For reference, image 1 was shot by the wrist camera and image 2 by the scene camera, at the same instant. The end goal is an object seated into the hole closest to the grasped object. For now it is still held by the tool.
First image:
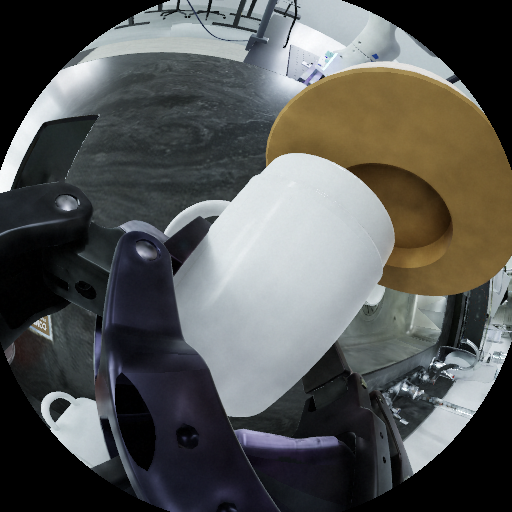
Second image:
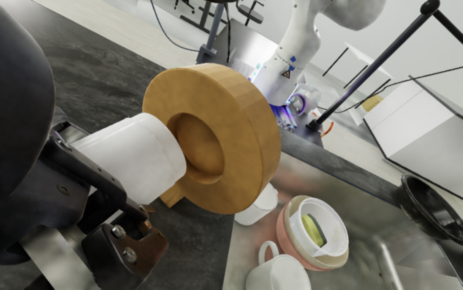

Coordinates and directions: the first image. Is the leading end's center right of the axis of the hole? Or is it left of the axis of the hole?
Left
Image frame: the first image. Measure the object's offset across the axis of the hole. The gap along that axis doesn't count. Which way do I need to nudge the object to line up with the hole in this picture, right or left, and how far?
Right, 28 mm
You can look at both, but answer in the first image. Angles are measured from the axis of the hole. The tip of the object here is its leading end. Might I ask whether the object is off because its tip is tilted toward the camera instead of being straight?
Yes
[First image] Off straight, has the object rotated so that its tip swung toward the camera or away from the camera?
Toward the camera
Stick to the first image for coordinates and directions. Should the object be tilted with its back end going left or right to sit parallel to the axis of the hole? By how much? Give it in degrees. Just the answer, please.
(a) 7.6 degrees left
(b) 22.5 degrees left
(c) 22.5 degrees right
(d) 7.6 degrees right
d
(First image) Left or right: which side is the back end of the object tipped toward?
Left
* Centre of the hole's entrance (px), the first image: (384, 226)
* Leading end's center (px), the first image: (329, 210)
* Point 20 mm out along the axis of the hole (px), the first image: (372, 259)
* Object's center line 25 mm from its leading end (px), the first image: (298, 251)
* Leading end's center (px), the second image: (163, 145)
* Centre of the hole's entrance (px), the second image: (192, 150)
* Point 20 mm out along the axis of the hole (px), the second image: (175, 160)
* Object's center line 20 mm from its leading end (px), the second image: (144, 156)
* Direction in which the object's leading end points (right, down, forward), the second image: [0.63, -0.51, 0.58]
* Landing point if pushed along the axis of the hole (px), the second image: (170, 141)
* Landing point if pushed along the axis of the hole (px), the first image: (336, 197)
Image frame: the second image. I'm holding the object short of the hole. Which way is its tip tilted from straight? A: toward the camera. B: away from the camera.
A
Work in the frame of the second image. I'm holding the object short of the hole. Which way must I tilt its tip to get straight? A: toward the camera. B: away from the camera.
B
